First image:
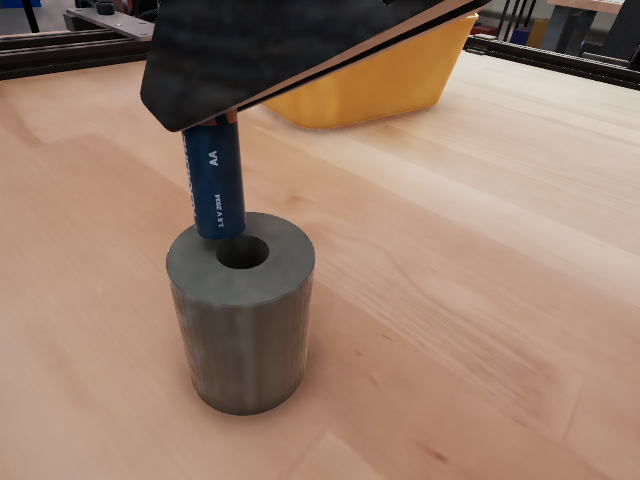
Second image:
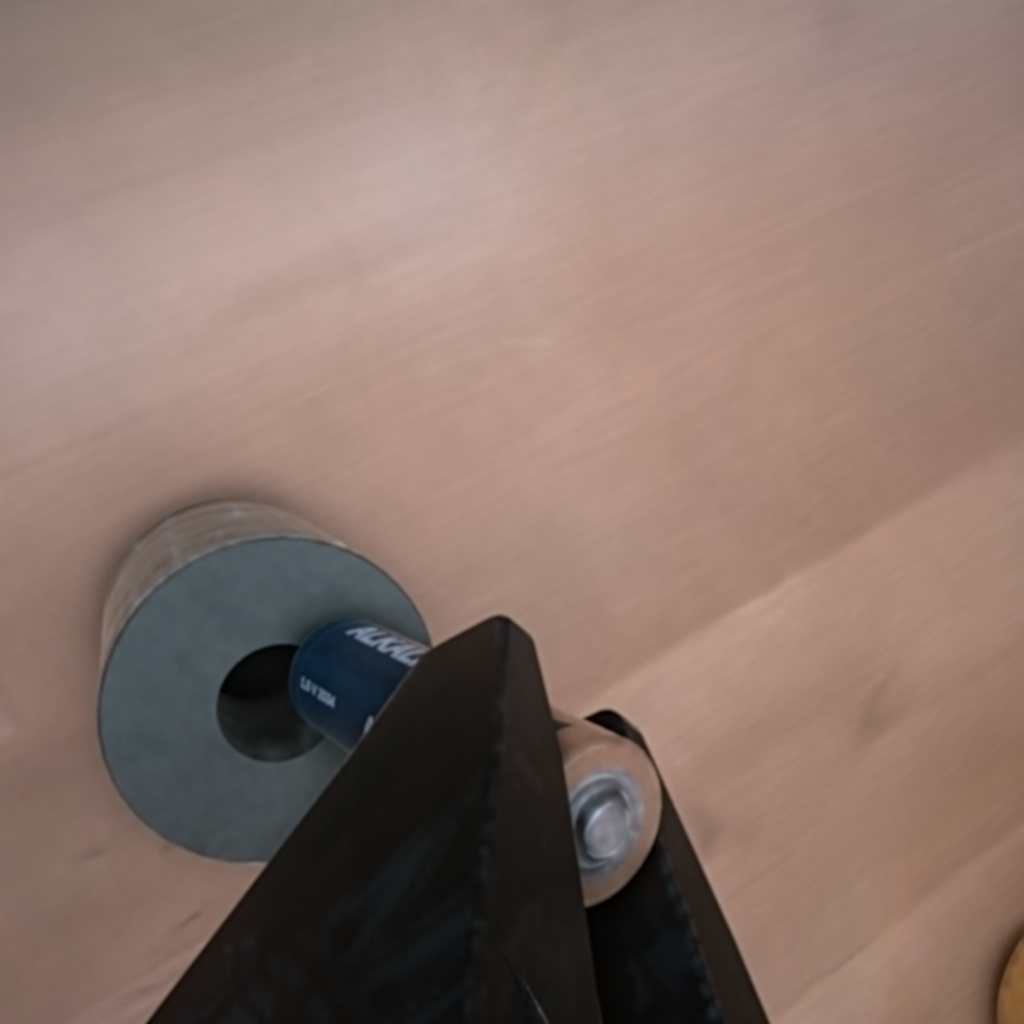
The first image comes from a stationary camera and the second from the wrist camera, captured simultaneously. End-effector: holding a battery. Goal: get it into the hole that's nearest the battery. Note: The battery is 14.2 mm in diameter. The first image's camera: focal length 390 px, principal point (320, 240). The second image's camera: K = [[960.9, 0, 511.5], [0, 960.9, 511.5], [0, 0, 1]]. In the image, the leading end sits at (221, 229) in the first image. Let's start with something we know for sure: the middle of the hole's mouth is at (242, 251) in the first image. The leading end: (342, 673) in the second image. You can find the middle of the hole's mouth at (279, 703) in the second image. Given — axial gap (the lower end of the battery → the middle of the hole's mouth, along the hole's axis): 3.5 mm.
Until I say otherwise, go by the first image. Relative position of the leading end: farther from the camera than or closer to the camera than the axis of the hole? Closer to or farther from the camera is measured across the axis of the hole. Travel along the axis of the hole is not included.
Farther
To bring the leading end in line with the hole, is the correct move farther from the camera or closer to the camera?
Closer
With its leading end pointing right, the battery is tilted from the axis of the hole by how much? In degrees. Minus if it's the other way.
1
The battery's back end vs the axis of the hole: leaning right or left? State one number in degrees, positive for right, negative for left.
-1
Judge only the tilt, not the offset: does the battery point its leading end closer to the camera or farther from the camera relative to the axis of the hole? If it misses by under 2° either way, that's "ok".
Closer
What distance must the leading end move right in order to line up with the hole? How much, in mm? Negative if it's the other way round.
5
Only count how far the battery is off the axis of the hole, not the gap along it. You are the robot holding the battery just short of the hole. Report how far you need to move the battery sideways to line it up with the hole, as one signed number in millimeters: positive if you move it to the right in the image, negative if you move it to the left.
+5 mm
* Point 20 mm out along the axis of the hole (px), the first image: (239, 190)
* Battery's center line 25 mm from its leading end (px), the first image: (211, 142)
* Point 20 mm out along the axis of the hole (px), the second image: (309, 758)
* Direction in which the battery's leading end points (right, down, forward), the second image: [-0.57, -0.11, 0.82]
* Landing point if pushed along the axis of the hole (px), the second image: (336, 665)
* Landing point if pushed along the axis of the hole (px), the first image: (222, 239)
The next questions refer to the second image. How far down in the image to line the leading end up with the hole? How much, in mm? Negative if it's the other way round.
4
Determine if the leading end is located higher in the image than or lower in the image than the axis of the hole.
Higher
